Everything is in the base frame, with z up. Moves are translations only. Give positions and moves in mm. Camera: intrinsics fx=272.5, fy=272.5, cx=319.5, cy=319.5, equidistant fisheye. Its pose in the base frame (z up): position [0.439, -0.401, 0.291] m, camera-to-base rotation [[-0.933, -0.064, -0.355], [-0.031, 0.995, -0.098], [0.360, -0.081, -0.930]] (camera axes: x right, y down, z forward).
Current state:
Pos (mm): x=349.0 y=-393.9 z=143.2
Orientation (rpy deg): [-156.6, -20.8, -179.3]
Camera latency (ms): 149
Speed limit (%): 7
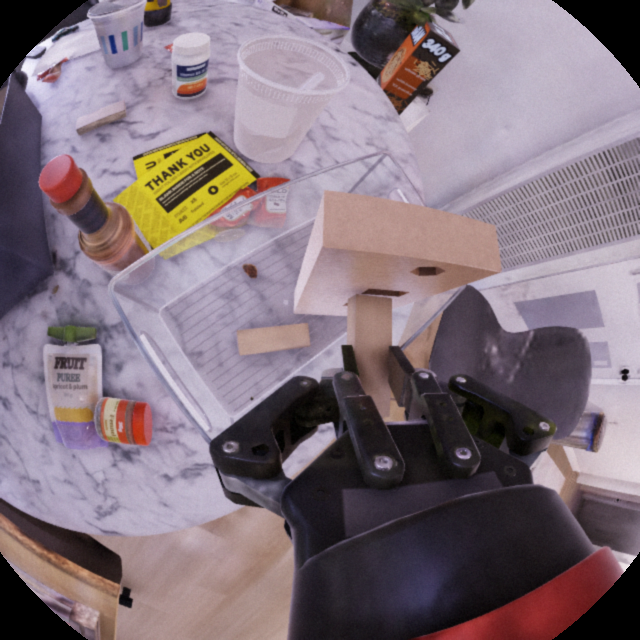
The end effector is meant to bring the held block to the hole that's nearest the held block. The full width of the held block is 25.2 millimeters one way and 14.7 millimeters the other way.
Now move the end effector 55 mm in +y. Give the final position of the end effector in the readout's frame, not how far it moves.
x=349.0 y=-338.9 z=143.2
